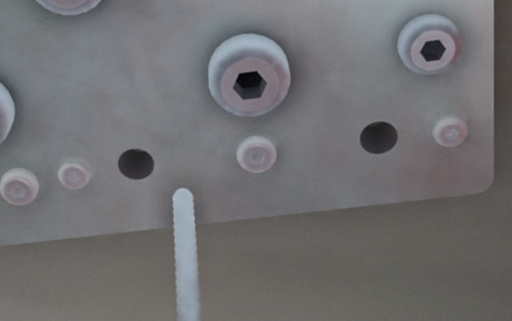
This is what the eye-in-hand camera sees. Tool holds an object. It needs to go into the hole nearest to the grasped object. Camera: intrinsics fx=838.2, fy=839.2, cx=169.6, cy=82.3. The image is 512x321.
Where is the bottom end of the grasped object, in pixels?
(182, 195)

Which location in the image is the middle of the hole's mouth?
(136, 164)

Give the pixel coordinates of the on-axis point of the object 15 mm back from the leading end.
(185, 253)

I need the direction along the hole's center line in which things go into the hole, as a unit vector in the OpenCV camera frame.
[0.04, -0.46, 0.89]

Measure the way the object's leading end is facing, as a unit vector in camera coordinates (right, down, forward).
[-0.02, -0.44, 0.90]

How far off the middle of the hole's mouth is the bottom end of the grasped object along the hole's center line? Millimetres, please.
8.4 mm

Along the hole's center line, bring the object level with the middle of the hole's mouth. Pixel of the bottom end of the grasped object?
(183, 166)

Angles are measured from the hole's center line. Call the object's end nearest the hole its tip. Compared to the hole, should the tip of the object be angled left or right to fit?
Right.

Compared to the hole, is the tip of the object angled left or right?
Left.

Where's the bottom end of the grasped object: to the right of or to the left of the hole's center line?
Right

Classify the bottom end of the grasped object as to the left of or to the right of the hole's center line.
Right

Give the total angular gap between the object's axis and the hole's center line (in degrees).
3°
